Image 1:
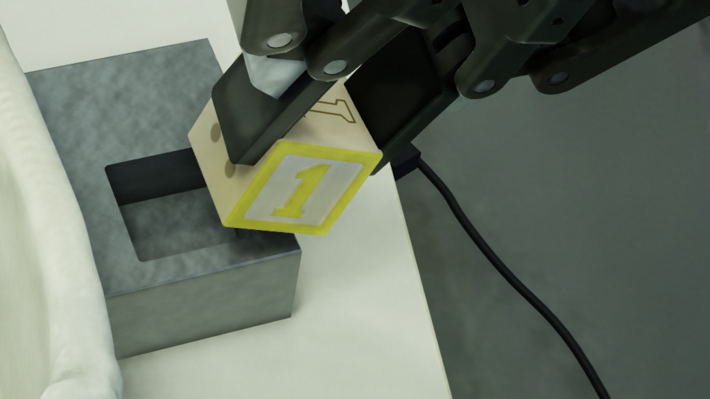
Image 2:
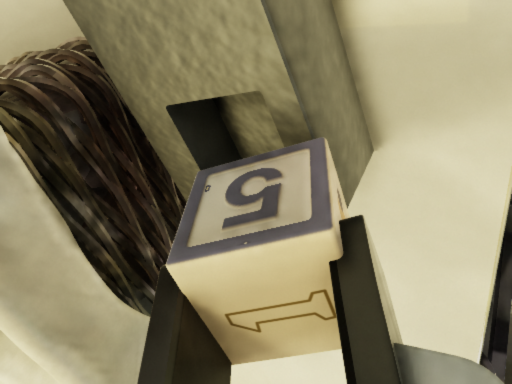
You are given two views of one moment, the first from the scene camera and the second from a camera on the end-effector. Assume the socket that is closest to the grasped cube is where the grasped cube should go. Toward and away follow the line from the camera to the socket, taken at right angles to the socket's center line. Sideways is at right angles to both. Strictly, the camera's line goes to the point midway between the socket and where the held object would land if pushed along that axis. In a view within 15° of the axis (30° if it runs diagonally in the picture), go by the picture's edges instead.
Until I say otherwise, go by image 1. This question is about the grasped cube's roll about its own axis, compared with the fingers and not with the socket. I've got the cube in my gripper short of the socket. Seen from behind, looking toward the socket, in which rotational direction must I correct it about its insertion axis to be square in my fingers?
Counter-clockwise
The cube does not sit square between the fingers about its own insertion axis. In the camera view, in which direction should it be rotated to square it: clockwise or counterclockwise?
Counterclockwise
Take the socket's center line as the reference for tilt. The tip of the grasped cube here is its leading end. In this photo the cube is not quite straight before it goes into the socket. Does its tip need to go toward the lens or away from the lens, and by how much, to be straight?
Away from the lens, 11°
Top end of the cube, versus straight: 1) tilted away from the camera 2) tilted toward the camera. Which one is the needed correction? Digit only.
2
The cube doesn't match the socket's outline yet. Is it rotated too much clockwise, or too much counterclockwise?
It's rotated too much clockwise.
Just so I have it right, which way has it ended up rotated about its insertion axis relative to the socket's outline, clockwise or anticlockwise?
Clockwise
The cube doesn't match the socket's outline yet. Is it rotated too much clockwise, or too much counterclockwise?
It's rotated too much clockwise.
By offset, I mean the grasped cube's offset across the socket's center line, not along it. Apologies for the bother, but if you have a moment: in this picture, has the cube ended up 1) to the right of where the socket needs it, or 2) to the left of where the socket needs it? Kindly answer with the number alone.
1
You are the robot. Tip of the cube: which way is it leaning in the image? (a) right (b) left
b
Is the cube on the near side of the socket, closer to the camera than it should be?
Yes
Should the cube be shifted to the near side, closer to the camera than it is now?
No
